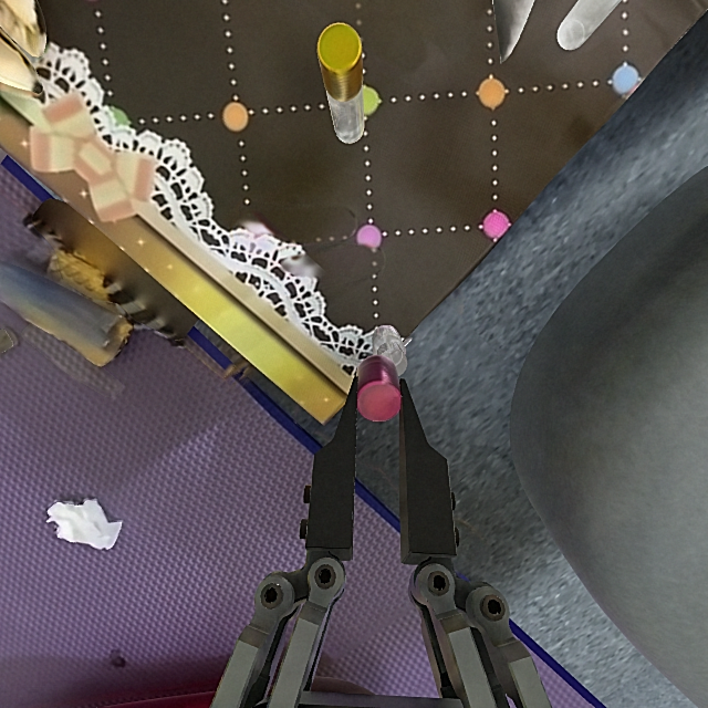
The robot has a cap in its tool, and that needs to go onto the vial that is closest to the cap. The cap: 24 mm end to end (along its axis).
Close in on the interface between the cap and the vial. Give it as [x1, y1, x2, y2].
[300, 340, 420, 460]
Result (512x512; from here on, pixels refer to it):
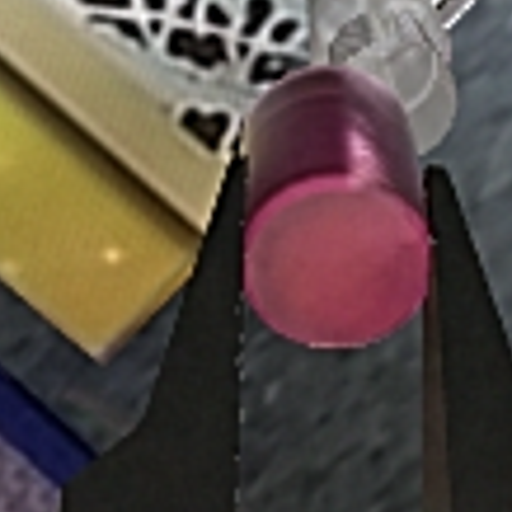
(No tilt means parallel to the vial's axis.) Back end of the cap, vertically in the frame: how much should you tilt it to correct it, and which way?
13°, up
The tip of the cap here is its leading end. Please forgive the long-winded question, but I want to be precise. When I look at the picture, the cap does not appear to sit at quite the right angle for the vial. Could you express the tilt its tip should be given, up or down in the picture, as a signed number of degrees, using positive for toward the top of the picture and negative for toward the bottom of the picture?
-13°
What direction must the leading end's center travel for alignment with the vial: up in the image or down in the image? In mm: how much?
Up, 3.1 mm
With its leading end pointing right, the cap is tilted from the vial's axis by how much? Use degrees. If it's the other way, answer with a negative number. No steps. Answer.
-1
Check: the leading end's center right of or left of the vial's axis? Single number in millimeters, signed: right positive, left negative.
-6.8
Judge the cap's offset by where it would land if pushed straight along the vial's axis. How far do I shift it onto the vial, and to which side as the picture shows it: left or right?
6.8 mm to the right
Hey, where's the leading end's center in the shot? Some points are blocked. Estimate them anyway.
(327, 144)
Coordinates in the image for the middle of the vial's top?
(394, 100)
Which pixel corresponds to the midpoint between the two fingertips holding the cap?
(336, 161)
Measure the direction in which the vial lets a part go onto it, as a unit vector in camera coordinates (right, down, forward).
[0.03, -0.17, 0.98]
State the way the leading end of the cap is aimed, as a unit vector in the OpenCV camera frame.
[0.02, -0.39, 0.92]
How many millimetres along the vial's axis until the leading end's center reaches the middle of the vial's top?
Can't tell exactly from nearly end-on: probably 4 to 22 mm. A side view would settle it.
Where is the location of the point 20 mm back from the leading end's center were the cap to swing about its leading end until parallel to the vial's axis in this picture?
(333, 196)
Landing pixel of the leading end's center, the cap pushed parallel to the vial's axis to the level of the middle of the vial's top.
(326, 130)
